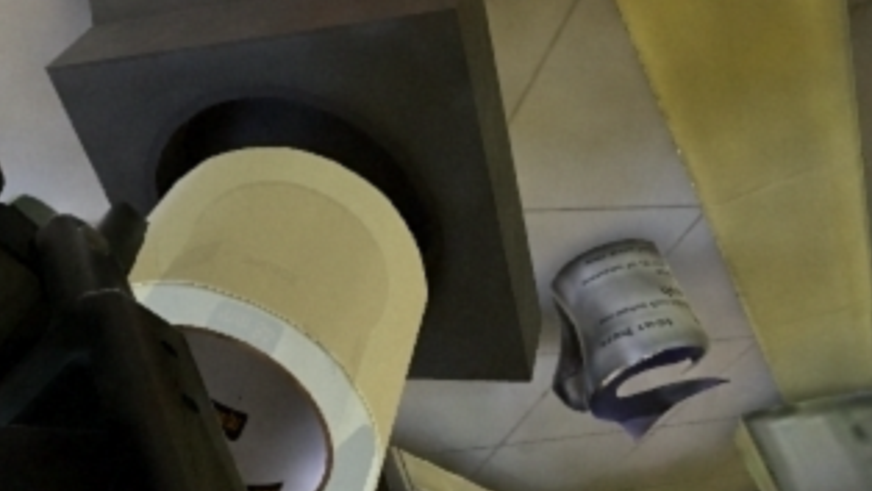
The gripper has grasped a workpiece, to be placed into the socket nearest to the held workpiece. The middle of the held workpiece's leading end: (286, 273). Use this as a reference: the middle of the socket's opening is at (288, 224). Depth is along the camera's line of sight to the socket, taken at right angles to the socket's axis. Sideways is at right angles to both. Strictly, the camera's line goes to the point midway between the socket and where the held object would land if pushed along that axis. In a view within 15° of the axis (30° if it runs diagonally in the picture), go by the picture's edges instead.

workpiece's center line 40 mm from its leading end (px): (221, 400)
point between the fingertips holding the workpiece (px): (223, 354)
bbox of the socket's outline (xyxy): [156, 97, 429, 329]
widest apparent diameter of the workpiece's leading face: 283 px
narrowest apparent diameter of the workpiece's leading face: 226 px
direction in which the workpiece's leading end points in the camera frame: [0.25, -0.51, 0.82]
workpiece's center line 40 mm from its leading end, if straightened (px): (210, 419)
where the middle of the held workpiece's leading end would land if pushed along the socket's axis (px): (297, 251)
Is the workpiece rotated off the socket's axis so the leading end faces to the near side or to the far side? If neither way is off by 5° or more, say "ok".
far side
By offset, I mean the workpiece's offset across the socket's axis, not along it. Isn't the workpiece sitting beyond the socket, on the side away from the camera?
Yes
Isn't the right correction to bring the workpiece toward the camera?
Yes
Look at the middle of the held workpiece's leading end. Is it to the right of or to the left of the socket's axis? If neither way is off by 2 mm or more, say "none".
right
